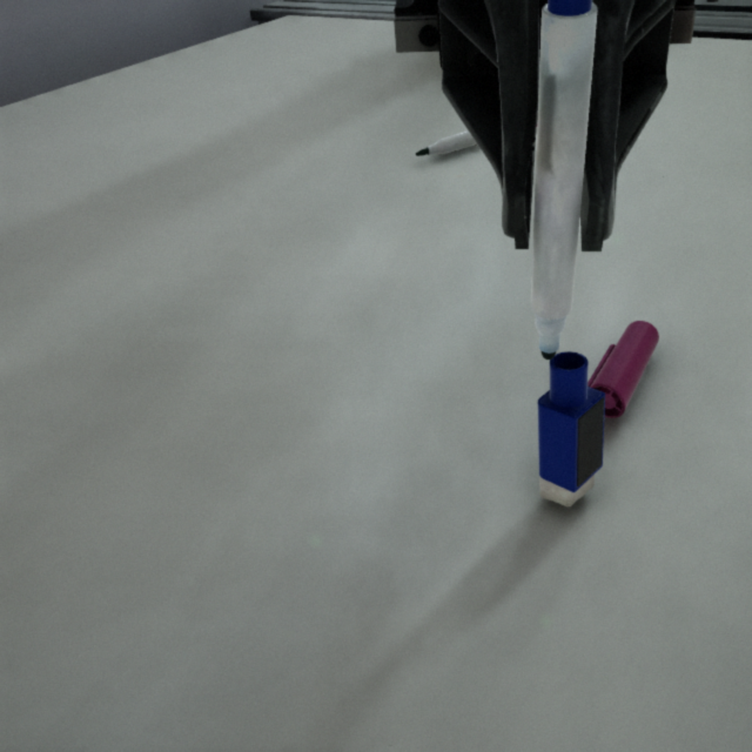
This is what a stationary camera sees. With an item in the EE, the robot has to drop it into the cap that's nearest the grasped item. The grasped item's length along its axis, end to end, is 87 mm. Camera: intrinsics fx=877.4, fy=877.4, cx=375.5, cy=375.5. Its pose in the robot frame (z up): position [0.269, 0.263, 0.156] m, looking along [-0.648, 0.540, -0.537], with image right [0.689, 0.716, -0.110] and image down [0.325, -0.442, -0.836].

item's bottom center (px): (548, 358)
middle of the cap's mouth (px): (568, 361)
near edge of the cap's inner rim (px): (568, 369)
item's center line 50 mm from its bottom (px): (559, 171)
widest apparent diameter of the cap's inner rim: 32 px
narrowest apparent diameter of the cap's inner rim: 17 px
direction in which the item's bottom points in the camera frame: [0.09, 0.73, 0.68]

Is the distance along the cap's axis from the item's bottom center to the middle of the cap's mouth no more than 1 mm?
yes
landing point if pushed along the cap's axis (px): (548, 360)

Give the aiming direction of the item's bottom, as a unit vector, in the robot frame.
[-0.14, 0.11, -0.98]

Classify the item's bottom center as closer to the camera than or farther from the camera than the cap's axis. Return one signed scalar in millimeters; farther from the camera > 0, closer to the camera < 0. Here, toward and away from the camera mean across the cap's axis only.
+0.3

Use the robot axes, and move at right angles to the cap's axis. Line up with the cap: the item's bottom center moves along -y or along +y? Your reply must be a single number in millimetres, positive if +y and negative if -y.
+2.6

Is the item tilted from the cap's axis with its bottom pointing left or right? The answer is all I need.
left

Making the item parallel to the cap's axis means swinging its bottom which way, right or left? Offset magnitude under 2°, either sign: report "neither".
right

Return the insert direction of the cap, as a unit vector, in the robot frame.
[0.00, 0.00, -1.00]

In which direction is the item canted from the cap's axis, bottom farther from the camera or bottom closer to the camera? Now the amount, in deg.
farther, 9.9°

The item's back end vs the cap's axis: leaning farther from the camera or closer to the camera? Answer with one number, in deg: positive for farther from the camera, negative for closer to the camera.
-9.9

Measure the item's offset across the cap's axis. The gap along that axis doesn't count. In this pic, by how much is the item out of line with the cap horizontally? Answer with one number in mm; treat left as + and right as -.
+4.8 mm
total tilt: 10.4°
